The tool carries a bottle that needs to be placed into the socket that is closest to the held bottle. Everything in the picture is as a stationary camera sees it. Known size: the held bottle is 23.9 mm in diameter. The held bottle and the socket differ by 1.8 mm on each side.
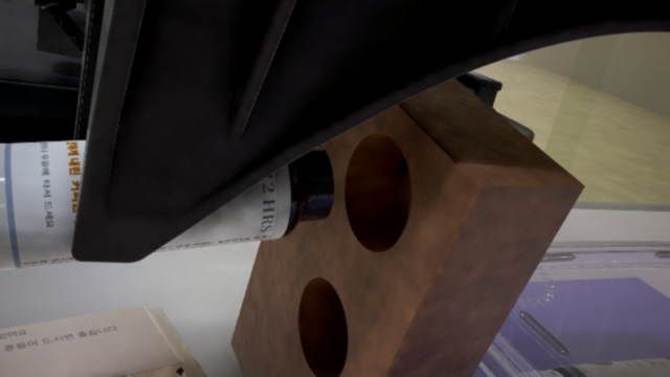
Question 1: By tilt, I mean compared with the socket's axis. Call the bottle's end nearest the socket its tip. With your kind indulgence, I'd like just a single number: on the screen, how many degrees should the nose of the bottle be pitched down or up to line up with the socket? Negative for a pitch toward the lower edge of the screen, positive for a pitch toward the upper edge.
-4.4°

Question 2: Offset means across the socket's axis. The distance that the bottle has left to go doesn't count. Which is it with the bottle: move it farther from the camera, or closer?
Move it closer to the camera, 6.3 mm.

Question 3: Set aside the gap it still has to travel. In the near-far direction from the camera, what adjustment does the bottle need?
Move it nearer the camera.

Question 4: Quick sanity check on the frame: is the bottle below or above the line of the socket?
Above

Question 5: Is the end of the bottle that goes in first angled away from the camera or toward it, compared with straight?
toward
